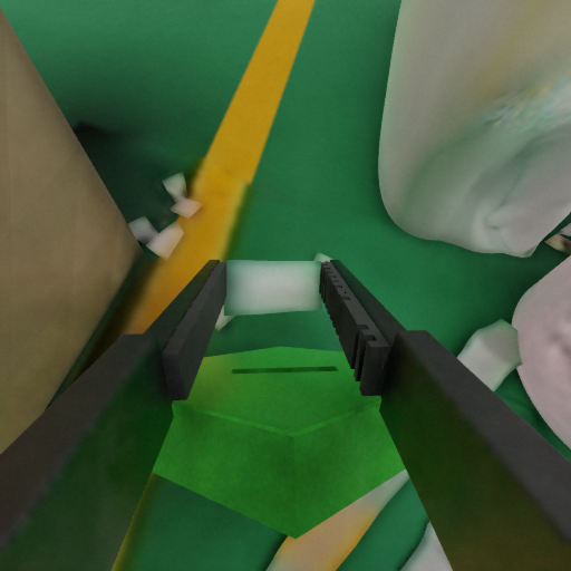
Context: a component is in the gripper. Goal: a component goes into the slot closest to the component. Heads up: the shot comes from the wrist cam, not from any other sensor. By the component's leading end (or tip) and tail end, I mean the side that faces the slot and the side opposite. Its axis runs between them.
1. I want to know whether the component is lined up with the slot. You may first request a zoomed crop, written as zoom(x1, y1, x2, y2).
zoom(160, 210, 370, 420)
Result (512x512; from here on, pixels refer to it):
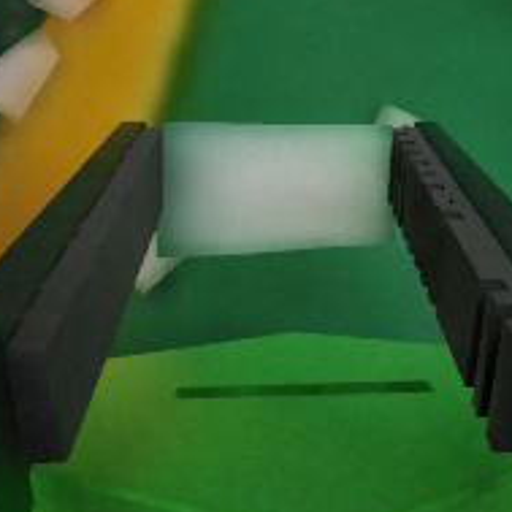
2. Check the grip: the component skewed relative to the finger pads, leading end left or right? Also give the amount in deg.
Right, 1°
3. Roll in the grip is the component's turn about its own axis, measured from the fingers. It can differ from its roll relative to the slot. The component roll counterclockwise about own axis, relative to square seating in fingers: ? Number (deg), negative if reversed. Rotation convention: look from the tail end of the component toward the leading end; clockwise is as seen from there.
9
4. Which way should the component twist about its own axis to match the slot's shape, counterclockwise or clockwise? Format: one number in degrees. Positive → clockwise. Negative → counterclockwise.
9
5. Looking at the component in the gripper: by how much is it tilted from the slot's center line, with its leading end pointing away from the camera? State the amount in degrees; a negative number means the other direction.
-1
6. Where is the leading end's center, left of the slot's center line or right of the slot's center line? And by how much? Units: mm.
Left, 4 mm
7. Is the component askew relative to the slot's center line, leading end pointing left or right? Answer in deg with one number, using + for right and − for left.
0
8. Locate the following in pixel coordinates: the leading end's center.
(279, 253)
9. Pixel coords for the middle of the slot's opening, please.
(304, 389)
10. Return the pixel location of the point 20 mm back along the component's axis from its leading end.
(277, 128)
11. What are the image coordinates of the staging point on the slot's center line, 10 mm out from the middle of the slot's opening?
(303, 326)
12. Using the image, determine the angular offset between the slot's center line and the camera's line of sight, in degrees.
74°
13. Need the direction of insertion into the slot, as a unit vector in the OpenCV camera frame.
[0.01, 1.00, -0.03]
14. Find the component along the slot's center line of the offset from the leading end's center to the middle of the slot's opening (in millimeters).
22 mm
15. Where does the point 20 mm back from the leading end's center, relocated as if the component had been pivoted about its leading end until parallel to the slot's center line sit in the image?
(277, 127)
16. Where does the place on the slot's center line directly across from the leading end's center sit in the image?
(302, 252)
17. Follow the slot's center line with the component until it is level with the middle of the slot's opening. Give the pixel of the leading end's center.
(280, 393)
